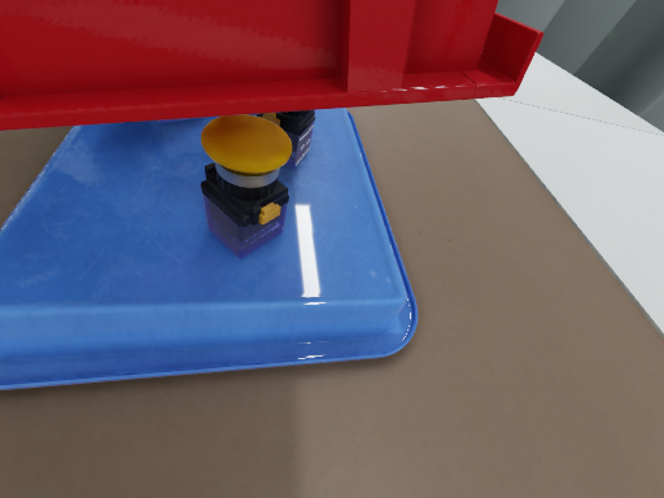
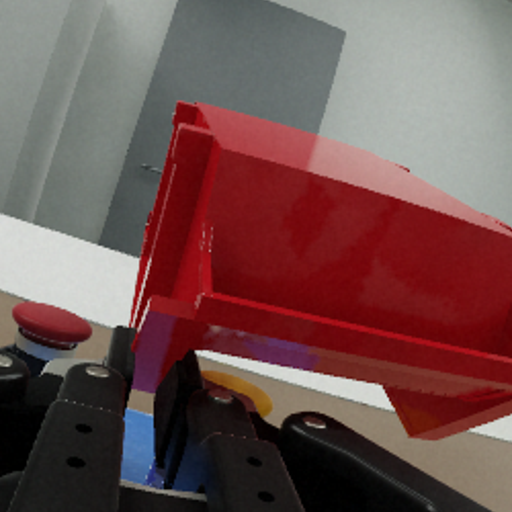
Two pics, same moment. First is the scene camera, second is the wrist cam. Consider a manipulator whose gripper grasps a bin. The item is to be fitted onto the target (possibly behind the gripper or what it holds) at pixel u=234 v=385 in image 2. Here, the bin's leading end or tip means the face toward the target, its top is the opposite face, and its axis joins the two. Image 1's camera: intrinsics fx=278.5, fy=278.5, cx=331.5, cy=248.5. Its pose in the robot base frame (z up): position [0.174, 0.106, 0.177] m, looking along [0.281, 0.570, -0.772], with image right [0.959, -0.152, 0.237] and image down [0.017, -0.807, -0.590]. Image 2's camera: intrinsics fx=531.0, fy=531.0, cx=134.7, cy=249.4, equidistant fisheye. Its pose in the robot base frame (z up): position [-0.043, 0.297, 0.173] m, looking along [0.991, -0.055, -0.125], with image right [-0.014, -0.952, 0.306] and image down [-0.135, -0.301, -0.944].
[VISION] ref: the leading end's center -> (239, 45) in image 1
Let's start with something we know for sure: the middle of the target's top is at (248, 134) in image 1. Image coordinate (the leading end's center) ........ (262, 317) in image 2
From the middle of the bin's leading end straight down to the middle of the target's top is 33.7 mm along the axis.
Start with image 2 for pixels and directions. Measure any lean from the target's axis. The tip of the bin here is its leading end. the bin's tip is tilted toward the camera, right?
no
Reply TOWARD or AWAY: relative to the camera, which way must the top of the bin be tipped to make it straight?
AWAY
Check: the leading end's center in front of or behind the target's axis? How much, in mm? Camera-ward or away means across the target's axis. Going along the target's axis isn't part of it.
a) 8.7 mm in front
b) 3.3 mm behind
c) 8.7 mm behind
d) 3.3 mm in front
d
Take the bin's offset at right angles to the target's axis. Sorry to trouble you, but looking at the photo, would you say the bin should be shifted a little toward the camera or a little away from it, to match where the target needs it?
away
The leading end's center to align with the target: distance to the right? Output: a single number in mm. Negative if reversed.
-0.7
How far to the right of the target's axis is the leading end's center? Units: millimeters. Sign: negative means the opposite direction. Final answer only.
0.7
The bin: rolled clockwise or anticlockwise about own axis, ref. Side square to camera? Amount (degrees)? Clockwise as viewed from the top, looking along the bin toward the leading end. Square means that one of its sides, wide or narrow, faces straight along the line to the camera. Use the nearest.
anticlockwise, 17 deg
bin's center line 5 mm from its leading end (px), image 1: (235, 27)
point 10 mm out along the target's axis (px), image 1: (248, 112)
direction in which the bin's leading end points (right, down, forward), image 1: [0.00, 0.64, 0.77]
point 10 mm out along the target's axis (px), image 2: (242, 365)
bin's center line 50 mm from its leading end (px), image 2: (300, 206)
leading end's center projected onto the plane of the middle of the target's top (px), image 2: (235, 388)
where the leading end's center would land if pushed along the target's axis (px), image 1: (240, 132)
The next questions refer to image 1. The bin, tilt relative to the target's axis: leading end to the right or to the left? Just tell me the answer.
right
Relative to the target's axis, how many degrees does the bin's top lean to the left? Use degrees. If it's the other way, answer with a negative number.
13
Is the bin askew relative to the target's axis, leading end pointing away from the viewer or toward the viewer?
toward
